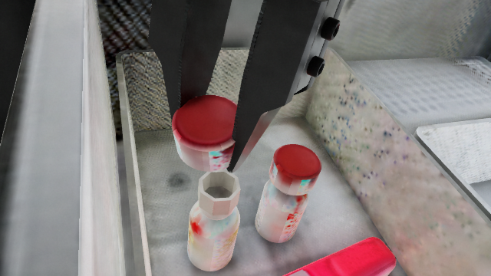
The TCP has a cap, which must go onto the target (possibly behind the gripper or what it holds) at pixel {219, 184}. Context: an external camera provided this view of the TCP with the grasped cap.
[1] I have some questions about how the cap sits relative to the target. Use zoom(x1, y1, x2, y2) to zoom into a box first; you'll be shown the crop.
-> zoom(120, 50, 330, 260)
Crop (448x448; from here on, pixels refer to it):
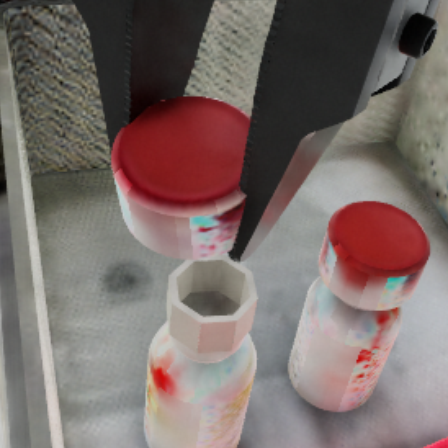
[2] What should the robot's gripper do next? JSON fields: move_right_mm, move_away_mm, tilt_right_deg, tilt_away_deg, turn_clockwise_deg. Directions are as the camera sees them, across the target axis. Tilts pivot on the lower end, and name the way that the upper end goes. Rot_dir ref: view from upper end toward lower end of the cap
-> {"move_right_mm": 5.2, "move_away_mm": 8.4, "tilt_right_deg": 6, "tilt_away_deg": 11, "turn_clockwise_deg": 0}
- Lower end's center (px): (194, 199)
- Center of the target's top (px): (212, 286)
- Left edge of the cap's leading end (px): (122, 195)
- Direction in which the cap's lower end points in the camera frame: [-0.03, 0.60, 0.80]
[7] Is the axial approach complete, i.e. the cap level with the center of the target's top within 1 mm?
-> No
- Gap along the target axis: 30.8 mm
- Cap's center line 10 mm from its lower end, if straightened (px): (199, 152)
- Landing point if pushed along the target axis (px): (181, 318)
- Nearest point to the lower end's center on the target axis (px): (230, 169)
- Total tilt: 12 deg
